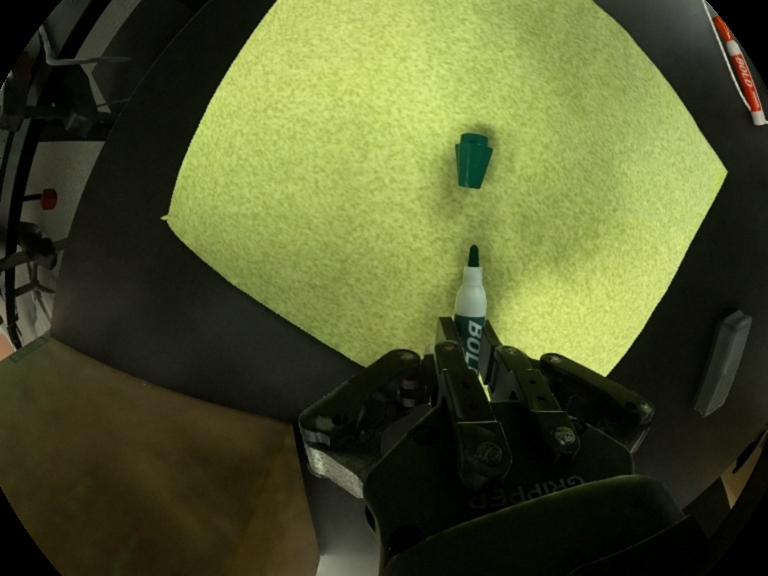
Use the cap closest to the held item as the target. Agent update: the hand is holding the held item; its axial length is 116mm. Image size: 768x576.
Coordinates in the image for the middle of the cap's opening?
(469, 187)
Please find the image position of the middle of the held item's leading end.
(474, 244)
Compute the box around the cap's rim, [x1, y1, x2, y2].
[458, 185, 479, 188]
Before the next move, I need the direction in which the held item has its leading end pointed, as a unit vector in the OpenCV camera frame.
[0.03, -0.99, -0.11]
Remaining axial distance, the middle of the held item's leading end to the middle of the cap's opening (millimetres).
29.9 mm
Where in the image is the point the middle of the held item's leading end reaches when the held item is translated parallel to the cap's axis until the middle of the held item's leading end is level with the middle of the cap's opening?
(482, 189)
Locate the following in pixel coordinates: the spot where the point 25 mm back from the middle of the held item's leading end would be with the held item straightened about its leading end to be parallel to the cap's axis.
(466, 288)
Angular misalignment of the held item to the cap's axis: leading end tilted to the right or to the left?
Left
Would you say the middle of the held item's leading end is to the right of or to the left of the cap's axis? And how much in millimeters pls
7.3 mm right
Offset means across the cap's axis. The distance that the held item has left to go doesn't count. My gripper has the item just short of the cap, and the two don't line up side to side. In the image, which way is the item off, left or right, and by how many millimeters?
Right, 7.3 mm
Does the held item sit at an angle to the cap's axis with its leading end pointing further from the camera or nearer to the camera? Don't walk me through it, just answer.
Further
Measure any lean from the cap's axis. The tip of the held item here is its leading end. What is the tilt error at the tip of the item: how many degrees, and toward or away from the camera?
11.1° away from the camera
